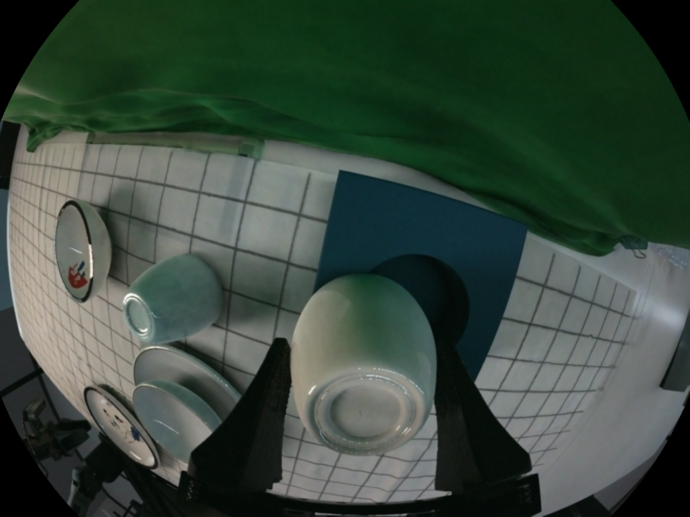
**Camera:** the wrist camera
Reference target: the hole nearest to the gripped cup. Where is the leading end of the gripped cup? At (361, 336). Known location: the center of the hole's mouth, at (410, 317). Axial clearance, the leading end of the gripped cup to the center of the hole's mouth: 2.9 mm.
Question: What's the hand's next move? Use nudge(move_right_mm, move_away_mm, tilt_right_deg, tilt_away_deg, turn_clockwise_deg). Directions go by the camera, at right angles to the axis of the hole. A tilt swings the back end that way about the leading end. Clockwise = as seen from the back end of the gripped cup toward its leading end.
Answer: nudge(31.1, -2.2, -2, 4, 0)
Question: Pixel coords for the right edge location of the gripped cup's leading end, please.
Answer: (422, 319)
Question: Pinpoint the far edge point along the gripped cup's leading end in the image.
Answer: (375, 387)
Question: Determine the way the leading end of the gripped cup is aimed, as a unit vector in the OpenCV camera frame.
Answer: [0.04, -0.07, 1.00]
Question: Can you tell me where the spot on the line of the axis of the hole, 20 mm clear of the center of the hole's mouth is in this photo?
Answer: (417, 331)
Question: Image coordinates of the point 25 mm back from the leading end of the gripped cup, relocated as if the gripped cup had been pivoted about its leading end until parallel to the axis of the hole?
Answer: (361, 357)
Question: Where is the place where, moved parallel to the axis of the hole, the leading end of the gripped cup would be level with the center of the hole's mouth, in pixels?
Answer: (361, 333)
